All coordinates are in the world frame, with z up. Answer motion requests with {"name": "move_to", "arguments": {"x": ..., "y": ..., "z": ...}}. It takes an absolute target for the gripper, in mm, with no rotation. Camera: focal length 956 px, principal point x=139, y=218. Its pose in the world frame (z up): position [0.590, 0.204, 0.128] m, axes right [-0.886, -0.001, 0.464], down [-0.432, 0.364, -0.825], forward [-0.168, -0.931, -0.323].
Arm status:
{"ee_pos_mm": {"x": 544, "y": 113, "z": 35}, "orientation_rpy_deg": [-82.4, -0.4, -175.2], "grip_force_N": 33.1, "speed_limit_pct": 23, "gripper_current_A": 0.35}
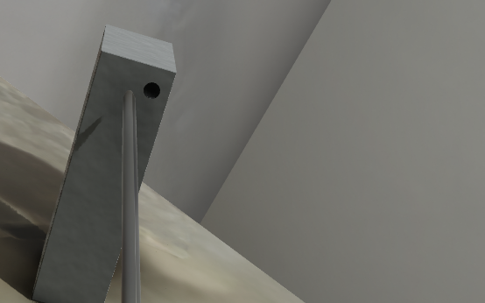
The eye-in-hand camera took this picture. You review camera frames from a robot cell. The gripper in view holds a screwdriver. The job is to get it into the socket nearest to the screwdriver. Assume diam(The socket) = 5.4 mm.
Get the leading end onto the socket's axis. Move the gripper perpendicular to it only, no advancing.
{"name": "move_to", "arguments": {"x": 537, "y": 113, "z": 38}}
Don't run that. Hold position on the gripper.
{"name": "move_to", "arguments": {"x": 544, "y": 113, "z": 35}}
